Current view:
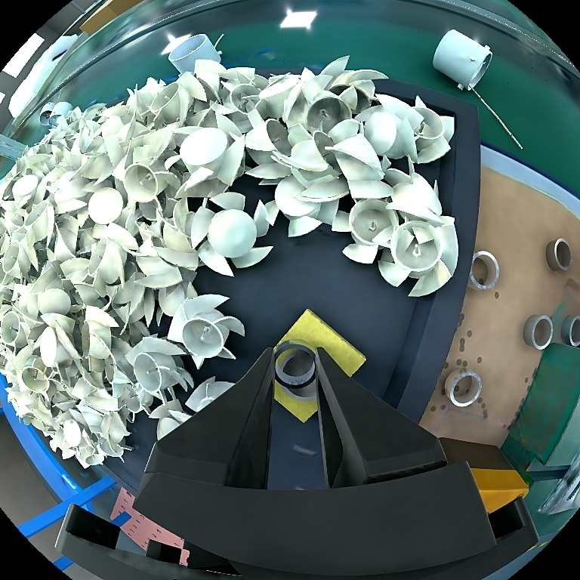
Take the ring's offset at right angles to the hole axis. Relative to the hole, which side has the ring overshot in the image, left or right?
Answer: Left
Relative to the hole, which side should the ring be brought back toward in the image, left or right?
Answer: Right
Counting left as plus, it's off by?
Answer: 4 mm
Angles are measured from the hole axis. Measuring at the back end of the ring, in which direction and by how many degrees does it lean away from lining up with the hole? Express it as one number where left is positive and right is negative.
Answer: -10.3°
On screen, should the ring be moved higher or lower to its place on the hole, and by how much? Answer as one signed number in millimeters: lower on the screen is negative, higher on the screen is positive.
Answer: -10 mm
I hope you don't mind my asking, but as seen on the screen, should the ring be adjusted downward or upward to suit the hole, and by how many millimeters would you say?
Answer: Downward, 10 mm
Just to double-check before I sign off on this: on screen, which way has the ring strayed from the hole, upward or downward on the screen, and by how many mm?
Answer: Upward, 10 mm
